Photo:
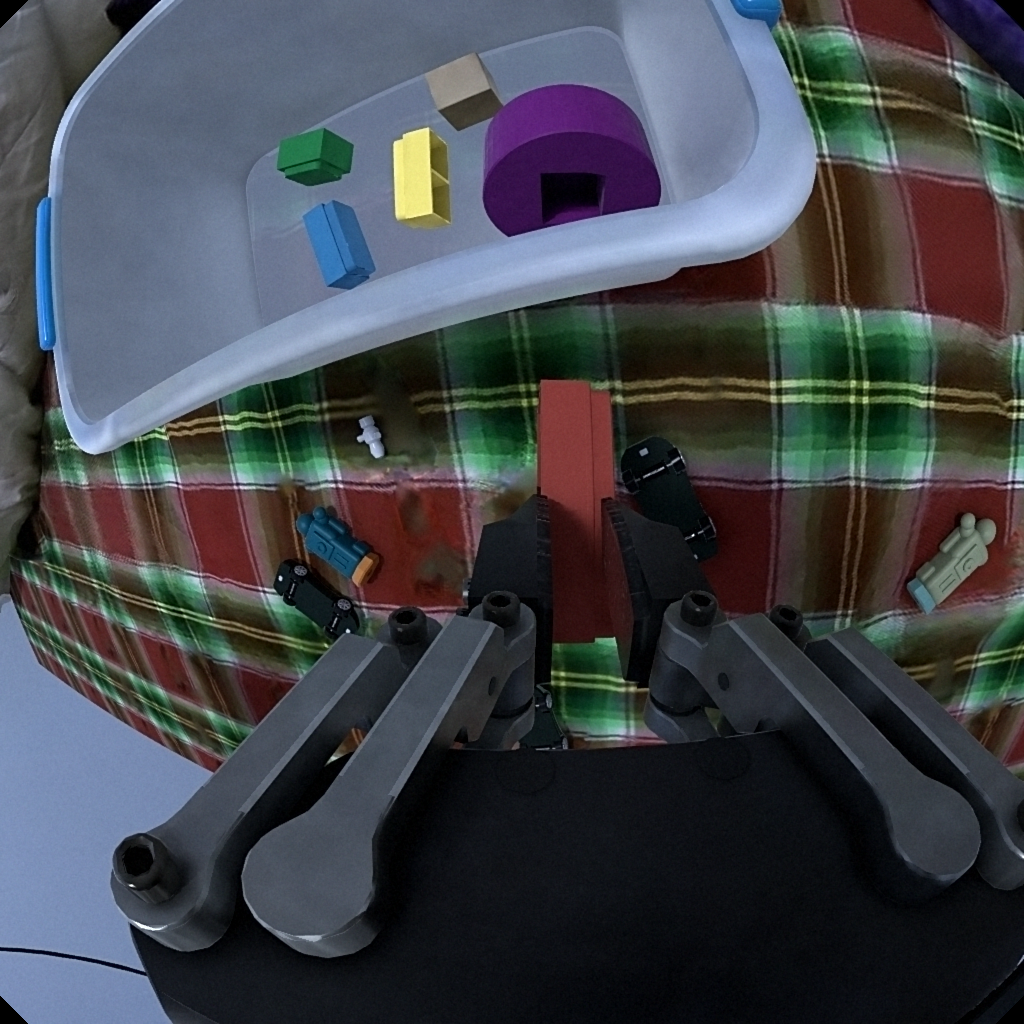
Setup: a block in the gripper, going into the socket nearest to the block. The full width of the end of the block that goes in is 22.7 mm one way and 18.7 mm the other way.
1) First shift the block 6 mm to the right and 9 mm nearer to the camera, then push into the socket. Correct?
No. Twist the block 4° anticlockwise, as seen from its back end. Then make that move, and push it straight in.
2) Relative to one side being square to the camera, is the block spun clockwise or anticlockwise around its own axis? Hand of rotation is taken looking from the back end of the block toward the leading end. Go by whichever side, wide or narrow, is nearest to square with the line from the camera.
Clockwise
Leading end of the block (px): (571, 398)
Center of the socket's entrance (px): (572, 199)
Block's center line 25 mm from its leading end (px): (573, 483)
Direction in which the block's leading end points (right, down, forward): [0.02, -0.98, 0.19]
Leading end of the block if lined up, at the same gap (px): (593, 383)
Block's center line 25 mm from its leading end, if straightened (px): (576, 483)
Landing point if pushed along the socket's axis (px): (556, 218)
